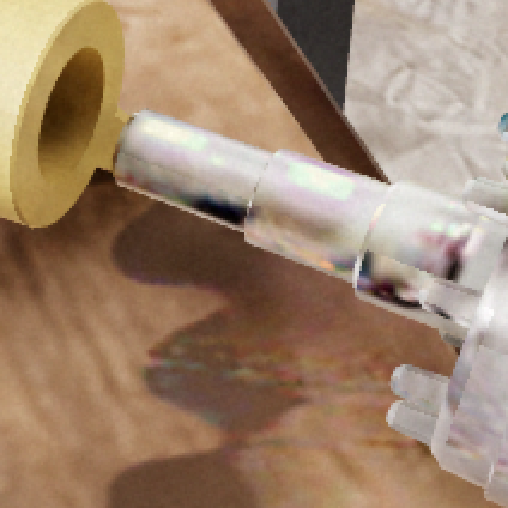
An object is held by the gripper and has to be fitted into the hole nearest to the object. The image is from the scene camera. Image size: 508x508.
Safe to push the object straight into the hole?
No. Tilt the object's rear end 3 degrees up in the image and 3 degrees towards the camera, pivoting on its leading end. Shift the object 2 mm up in the image and 9 mm towards the camera. Then slide it straight in.
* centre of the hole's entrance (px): (72, 116)
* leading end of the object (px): (127, 144)
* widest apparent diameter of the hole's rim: 143 px
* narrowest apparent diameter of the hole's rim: 54 px
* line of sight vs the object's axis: 72 degrees
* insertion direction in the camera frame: [-0.86, -0.33, 0.38]
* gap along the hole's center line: 6 mm
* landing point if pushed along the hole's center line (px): (91, 133)
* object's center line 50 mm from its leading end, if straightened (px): (472, 252)
